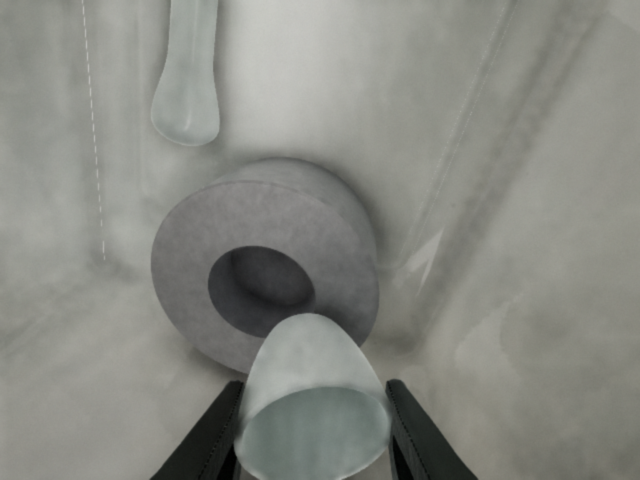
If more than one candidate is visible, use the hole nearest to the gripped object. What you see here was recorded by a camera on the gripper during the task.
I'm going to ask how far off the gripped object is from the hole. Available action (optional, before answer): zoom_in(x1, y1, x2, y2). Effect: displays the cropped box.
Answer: zoom_in(110, 130, 440, 460)
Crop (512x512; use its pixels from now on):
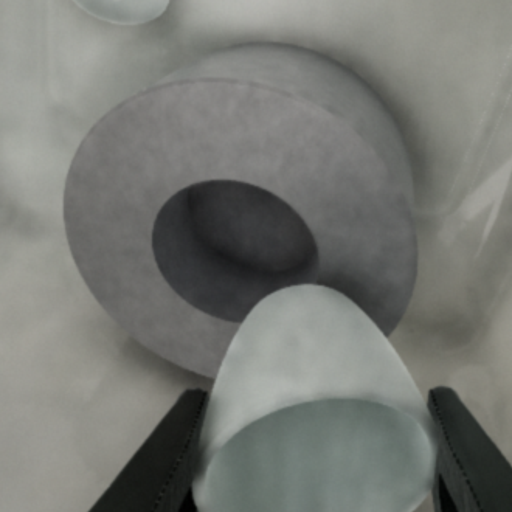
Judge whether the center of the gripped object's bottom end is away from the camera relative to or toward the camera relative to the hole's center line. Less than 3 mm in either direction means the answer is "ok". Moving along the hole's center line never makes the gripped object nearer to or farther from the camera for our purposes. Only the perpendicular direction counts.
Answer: Away
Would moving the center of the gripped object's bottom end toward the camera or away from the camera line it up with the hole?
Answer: Toward
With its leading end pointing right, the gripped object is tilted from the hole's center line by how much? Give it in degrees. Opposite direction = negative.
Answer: -14
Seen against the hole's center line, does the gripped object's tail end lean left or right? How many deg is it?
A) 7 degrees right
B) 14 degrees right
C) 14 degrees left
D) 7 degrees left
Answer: B
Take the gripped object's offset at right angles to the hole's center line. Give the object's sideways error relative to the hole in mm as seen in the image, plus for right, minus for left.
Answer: +21.5 mm
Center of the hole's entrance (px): (234, 256)
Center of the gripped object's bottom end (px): (302, 327)
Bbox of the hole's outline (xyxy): [151, 179, 318, 323]
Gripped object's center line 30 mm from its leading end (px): (316, 441)
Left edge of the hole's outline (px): (153, 227)
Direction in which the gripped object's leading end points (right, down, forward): [-0.14, -0.42, 0.90]
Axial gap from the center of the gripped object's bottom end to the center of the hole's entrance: 4.9 mm
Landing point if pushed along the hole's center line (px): (305, 314)
